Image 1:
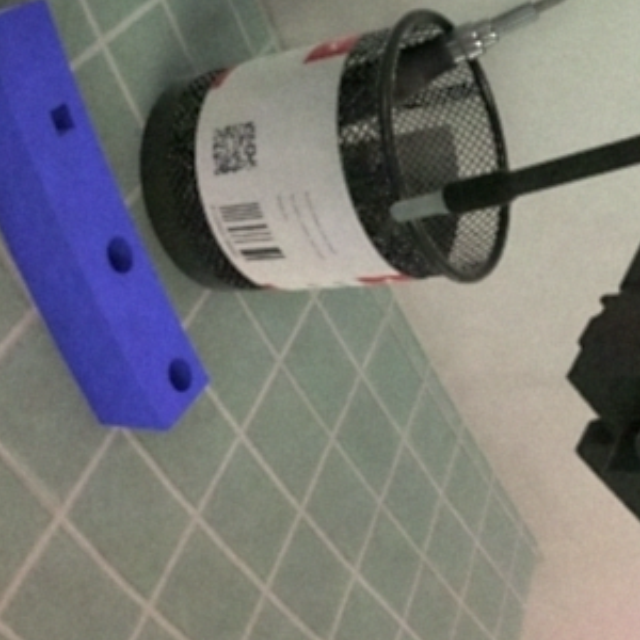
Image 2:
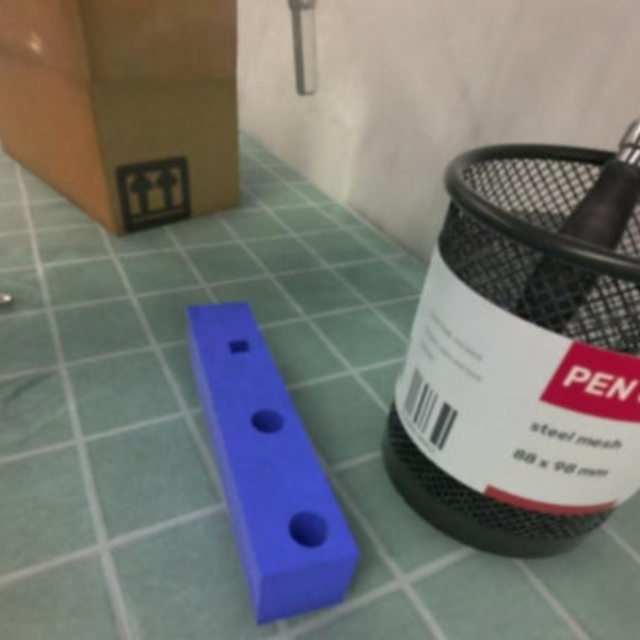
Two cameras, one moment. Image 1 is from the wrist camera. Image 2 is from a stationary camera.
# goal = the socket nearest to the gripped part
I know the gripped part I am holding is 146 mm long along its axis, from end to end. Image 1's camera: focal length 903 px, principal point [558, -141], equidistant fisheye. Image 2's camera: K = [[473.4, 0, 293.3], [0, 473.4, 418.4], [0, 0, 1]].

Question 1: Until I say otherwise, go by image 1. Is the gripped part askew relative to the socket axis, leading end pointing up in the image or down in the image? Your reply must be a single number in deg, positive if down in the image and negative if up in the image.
5
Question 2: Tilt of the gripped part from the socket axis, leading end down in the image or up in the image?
Down
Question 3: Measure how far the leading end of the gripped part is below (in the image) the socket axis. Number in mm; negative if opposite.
-4.0
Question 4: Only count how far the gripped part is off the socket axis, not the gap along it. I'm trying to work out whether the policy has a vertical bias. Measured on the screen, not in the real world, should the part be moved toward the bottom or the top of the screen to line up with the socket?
Bottom
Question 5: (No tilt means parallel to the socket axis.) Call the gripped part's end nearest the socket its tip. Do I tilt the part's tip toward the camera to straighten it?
Yes.
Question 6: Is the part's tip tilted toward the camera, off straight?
No.
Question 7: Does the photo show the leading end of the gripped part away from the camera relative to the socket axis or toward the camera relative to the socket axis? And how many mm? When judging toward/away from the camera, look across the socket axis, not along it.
2.6 mm away
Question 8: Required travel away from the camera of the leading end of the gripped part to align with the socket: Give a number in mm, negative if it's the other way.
-2.6
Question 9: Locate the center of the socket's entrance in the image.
[120, 255]
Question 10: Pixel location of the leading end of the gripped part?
[394, 213]
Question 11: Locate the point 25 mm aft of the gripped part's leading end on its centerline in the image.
[485, 190]
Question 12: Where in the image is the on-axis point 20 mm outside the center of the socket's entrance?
[174, 252]
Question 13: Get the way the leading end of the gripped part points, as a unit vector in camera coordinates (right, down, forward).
[-0.86, 0.39, 0.33]
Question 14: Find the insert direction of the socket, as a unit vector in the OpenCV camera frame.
[-0.94, 0.27, 0.21]
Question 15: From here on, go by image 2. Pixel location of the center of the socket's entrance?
[267, 421]
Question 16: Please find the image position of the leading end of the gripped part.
[307, 94]
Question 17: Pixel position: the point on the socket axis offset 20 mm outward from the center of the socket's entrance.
[271, 370]
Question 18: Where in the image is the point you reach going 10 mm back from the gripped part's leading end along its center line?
[304, 27]
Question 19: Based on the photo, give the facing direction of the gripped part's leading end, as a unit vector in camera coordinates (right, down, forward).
[0.07, 0.79, 0.61]
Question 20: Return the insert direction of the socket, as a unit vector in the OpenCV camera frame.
[-0.09, 0.72, 0.69]
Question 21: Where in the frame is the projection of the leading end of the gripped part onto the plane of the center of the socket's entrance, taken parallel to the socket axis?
[278, 413]
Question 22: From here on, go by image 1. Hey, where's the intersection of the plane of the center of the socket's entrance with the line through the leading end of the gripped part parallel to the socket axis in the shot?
[125, 240]
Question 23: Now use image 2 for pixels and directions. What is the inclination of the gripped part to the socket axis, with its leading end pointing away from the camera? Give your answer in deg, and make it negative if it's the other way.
-6
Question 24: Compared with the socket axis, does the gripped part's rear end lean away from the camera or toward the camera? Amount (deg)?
6° away
